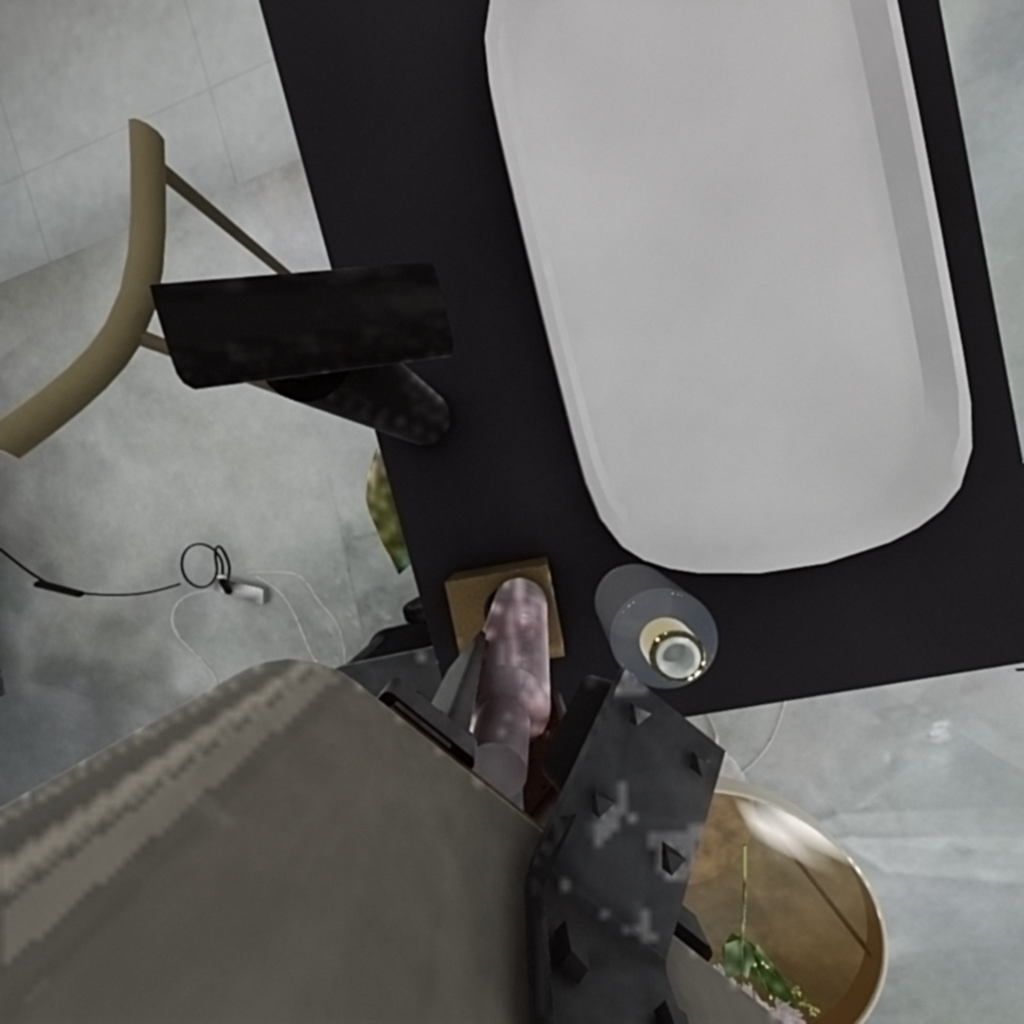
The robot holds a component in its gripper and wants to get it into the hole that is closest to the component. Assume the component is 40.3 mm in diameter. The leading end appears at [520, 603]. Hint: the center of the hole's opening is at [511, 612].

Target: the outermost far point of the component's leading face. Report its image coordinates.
[514, 626]
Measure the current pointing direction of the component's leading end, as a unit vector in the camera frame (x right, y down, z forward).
[0.09, -0.13, 0.99]
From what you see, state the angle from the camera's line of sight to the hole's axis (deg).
22°
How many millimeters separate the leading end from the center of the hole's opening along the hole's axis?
5.4 mm
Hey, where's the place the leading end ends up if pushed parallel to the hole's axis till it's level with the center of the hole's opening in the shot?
[520, 600]
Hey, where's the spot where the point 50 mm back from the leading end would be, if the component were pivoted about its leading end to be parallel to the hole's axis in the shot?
[514, 631]
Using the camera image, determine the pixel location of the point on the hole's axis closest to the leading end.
[510, 615]
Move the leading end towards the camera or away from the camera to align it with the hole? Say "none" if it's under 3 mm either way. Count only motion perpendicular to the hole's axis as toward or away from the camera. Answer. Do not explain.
away
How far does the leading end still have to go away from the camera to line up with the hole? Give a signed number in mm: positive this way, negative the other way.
11.8
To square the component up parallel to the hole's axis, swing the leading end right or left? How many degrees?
right, 2°
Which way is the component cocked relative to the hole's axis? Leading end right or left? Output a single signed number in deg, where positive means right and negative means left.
-2
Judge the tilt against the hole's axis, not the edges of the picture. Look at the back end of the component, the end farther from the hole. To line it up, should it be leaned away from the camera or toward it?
Toward it
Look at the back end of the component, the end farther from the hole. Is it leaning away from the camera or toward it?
Away
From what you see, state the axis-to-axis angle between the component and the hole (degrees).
3°
